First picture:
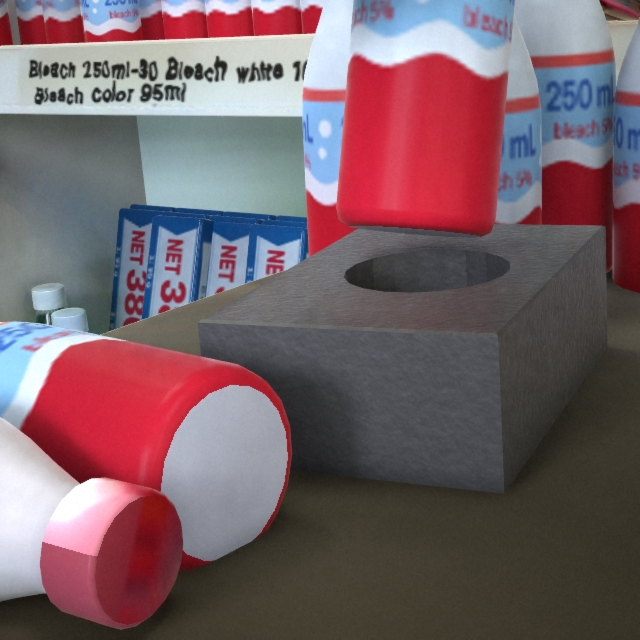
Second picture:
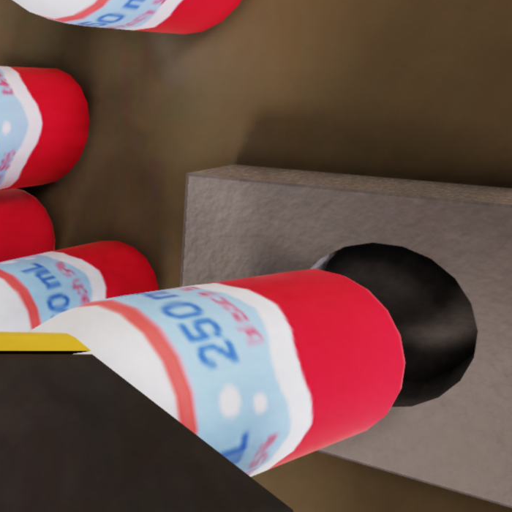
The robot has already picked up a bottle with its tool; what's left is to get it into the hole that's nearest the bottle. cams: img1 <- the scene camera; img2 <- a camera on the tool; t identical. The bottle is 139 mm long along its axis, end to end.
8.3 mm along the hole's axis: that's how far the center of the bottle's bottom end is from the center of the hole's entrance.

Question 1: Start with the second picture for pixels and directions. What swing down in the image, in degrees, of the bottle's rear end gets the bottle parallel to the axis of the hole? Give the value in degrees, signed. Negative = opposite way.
+3

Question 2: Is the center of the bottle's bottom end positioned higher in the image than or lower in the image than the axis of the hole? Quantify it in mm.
6.6 mm lower

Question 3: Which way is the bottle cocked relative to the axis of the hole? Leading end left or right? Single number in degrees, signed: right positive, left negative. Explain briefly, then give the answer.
Leading end at x=327, y=349
50 mm back along its center line: x=207, y=380
If it were straight, that would be at x=262, y=408
The difference has a component of 60.1 px left
At about 4.27 px/mm, that's 60.1 / 4.27 = 14.1 mm
Its rear end leans asin(14.1 / 50) = 16° that way, so its leading end points right
So: +16
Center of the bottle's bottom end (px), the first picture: x=414, y=231
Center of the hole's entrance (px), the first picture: x=426, y=269
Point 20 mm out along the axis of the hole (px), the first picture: x=423, y=198
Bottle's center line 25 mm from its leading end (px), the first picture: x=422, y=143
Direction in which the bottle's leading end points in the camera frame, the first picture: [-0.08, 1.00, 0.03]
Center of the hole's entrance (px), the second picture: x=377, y=325
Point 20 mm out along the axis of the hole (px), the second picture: x=359, y=344
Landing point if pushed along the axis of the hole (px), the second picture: x=335, y=341
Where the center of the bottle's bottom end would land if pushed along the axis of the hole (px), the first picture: x=416, y=259

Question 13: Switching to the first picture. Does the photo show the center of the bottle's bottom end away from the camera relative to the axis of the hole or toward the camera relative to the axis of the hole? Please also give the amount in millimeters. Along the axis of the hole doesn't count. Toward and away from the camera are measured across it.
12.4 mm away

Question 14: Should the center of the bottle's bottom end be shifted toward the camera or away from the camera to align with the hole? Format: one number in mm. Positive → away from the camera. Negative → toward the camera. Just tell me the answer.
-12.4
